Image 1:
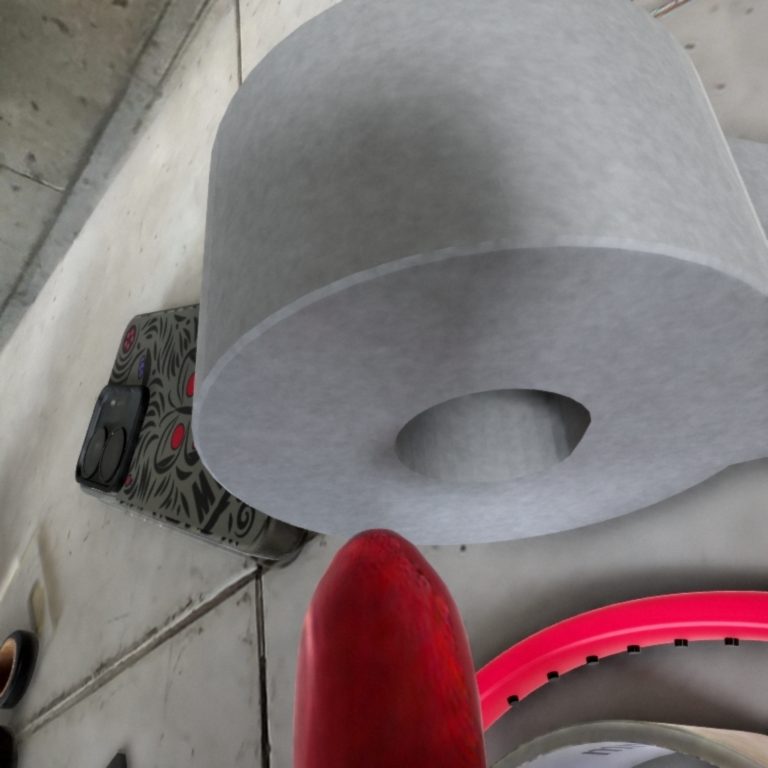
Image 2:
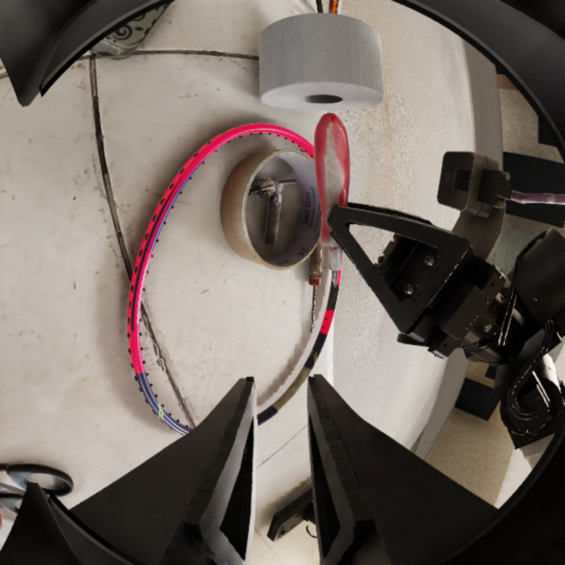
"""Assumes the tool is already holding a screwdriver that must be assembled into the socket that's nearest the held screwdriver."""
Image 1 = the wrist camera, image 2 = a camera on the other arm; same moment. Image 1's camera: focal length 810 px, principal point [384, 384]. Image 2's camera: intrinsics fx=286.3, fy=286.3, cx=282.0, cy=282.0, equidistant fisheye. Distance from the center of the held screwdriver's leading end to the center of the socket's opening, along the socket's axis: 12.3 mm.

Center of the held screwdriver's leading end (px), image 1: [375, 536]
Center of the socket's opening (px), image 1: [493, 440]
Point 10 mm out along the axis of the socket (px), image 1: [504, 511]
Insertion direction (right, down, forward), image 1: [-0.06, -0.85, 0.53]
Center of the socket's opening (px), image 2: [322, 99]
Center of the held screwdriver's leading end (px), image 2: [329, 113]
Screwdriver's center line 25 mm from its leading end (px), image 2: [331, 154]
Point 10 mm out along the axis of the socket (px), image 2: [322, 114]
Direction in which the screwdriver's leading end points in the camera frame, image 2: [-0.07, -0.91, -0.40]
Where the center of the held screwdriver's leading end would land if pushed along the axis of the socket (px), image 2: [328, 93]
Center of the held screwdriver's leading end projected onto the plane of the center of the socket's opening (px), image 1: [370, 446]
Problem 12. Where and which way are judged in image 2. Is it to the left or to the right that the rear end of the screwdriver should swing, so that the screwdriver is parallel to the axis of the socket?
Left
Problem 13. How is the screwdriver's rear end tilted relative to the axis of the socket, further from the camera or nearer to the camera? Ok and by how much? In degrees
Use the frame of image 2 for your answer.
1° further
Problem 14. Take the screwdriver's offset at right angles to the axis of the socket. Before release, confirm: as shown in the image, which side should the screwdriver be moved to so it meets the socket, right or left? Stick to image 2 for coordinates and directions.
Left
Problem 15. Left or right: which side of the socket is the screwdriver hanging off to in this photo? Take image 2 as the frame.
right
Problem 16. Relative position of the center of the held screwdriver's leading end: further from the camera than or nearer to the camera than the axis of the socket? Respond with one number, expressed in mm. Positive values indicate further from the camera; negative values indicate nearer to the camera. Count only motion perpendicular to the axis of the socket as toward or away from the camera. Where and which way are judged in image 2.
-16
